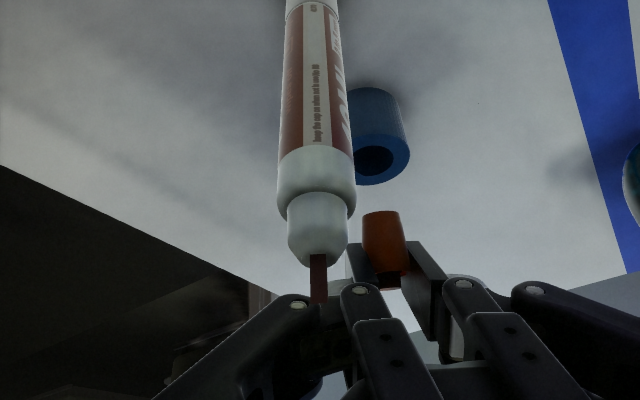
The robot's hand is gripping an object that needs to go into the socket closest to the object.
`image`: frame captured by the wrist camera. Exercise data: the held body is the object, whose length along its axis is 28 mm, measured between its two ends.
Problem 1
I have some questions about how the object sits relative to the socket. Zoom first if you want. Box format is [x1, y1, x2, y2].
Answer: [270, 120, 490, 340]
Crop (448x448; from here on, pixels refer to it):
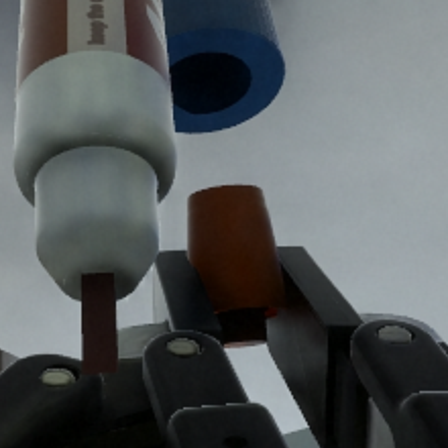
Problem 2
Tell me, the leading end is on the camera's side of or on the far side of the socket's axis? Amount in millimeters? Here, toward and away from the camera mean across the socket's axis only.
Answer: Far side, 4.9 mm
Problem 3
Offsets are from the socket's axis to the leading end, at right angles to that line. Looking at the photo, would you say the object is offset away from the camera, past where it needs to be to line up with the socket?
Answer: Yes
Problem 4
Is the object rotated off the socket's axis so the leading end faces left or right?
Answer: Right
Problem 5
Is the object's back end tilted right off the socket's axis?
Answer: No
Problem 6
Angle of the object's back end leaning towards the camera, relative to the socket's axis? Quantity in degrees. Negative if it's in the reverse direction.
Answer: -18
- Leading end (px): (224, 195)
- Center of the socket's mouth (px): (205, 84)
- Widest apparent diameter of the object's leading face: 79 px
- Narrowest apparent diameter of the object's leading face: 21 px
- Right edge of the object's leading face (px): (264, 191)
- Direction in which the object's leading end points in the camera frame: [-0.07, -0.94, 0.32]
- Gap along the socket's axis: 24.3 mm
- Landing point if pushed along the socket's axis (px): (208, 99)
